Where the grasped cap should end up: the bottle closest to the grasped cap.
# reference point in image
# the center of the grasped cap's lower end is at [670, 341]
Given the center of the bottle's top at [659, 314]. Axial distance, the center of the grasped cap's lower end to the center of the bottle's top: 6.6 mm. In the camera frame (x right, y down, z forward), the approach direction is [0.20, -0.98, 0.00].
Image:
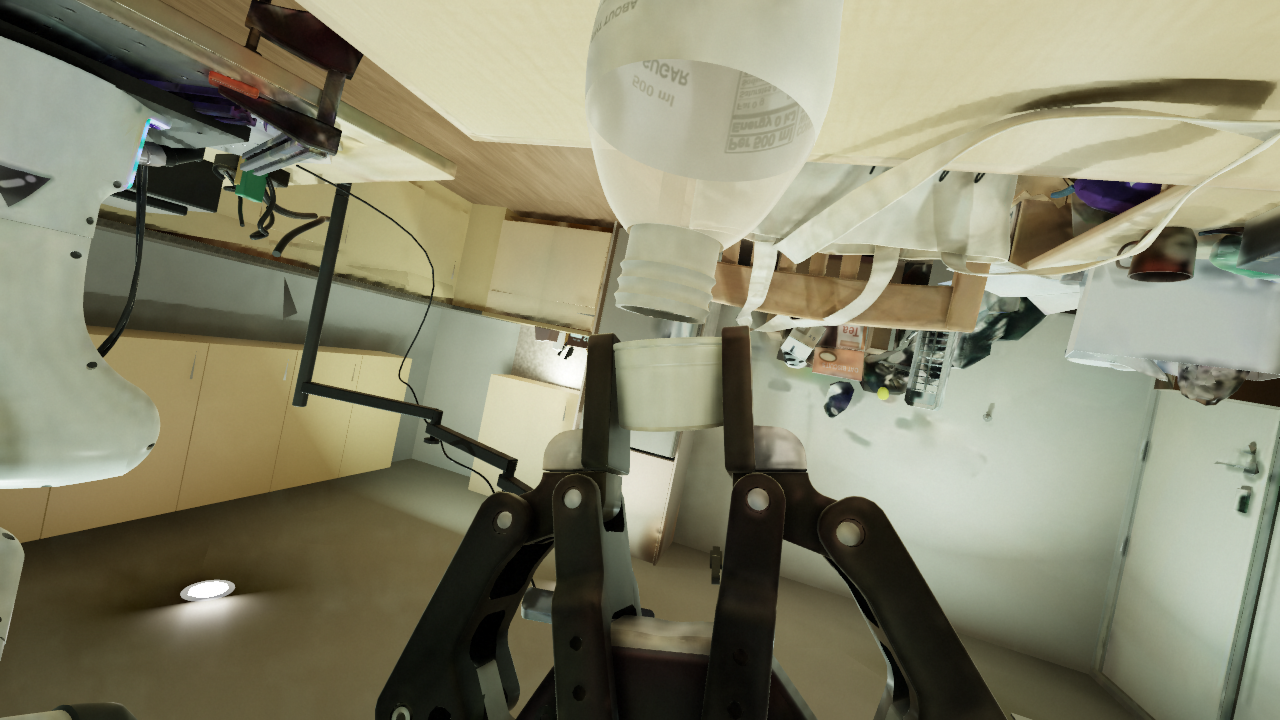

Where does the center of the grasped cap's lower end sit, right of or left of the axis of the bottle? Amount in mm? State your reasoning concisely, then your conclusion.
Leading end at [670, 341], bottle at [659, 314]
Gap along the axis ≈ 6.6 mm
Pushed straight on, it lands at [674, 318]
Its miss has a component of 15.8 px right
Scale that way ≈ 3.6 px/mm
Offset = 15.8 / 3.6 = 4.4 mm
So: 4.4 mm right
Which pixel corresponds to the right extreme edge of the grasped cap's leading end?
[727, 338]
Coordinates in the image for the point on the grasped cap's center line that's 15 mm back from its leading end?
[672, 395]
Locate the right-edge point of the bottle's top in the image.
[704, 323]
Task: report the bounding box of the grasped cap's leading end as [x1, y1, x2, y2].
[612, 336, 728, 346]
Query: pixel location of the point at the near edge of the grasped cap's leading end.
[671, 337]
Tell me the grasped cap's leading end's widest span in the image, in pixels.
116
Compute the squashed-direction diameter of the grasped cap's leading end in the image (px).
7
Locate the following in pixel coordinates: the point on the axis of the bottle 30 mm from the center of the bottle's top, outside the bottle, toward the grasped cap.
[637, 421]
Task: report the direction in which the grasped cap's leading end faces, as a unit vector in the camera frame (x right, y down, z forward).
[-0.05, -1.00, 0.03]
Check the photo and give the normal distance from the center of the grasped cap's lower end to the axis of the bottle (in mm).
5.1
